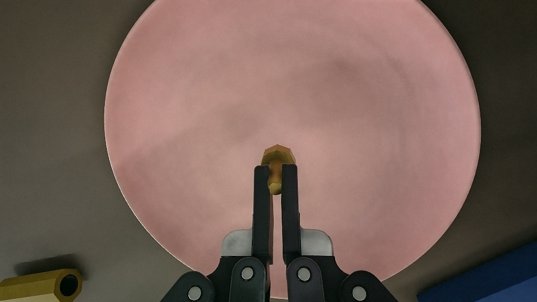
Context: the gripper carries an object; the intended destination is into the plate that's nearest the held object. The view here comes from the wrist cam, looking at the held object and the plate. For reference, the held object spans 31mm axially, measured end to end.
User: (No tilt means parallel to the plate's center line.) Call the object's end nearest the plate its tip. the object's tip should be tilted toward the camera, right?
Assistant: yes
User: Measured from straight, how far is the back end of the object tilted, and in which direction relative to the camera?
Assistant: 3.9°, toward the camera
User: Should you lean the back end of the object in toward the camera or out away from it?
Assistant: away
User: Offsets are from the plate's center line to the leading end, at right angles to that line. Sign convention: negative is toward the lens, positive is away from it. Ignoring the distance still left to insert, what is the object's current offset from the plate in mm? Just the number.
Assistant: -8
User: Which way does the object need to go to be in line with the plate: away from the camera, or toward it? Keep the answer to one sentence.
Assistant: It needs to go away from the camera.
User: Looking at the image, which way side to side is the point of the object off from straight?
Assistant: Left
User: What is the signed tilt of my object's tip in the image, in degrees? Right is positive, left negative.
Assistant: -3.7°
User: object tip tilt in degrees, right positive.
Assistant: -3.7
